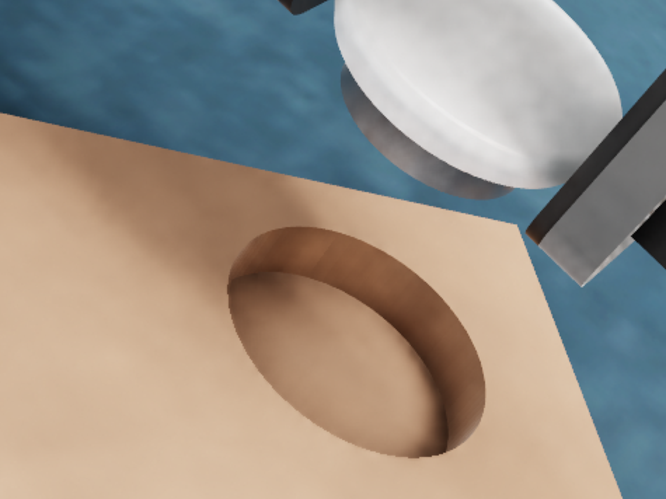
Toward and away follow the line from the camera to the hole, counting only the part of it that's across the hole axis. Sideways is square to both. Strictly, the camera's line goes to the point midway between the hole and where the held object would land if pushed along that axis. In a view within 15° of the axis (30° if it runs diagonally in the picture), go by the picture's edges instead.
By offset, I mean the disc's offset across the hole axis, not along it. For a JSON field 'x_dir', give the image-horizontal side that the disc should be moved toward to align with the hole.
right
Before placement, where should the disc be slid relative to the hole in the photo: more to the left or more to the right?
It should be slid more to the right.
